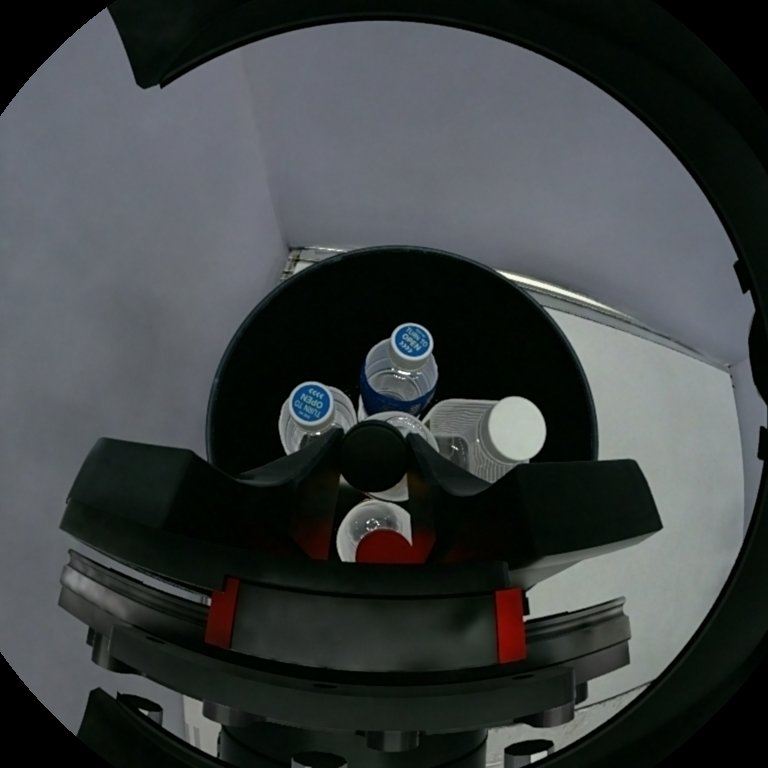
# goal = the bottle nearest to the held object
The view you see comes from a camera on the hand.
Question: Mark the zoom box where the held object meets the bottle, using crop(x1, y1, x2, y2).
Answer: crop(290, 340, 500, 550)
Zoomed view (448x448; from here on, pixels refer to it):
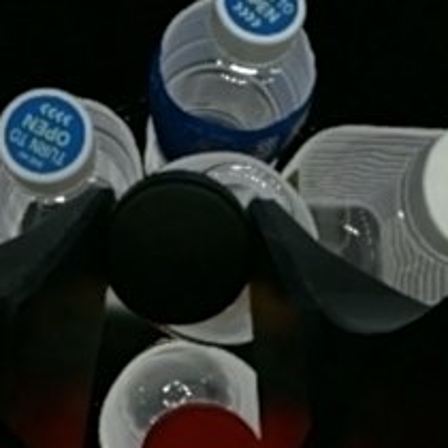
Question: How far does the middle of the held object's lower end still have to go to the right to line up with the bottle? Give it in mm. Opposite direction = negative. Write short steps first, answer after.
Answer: Leading end at (178, 241), bottle at (240, 212)
Gap along the axis ≈ 20.9 mm
Pushed straight on, it lands at (176, 253)
Its miss has a component of 64.7 px to the left
Scale that way ≈ 4.22 px/mm
Offset = 64.7 / 4.22 = 15.3 mm
Final answer: 15.3
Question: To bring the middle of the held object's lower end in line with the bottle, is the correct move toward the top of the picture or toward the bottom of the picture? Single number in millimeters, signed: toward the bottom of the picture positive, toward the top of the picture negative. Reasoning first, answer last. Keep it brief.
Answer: Leading end at (178, 241), bottle at (240, 212)
Gap along the axis ≈ 20.9 mm
Pushed straight on, it lands at (176, 253)
Its miss has a component of 41.9 px toward the bottom of the picture
Scale that way ≈ 4.15 px/mm
Offset = 41.9 / 4.15 = 10.1 mm
Final answer: -10.1
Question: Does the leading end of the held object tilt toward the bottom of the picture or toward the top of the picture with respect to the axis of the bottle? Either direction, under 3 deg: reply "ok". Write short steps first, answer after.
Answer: Leading end at (178, 241)
10 mm back along its center line: (176, 253)
If it were straight, that would be at (180, 233)
The difference has a component of 19.7 px toward the bottom of the picture
At about 5.15 px/mm, that's 19.7 / 5.15 = 3.8 mm
Its rear end leans asin(3.8 / 10) = 22° that way, so its leading end points toward the top of the picture
Final answer: up
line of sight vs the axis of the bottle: 13 deg
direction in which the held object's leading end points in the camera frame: [0.00, -0.04, 1.00]
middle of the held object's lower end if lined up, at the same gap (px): (252, 193)
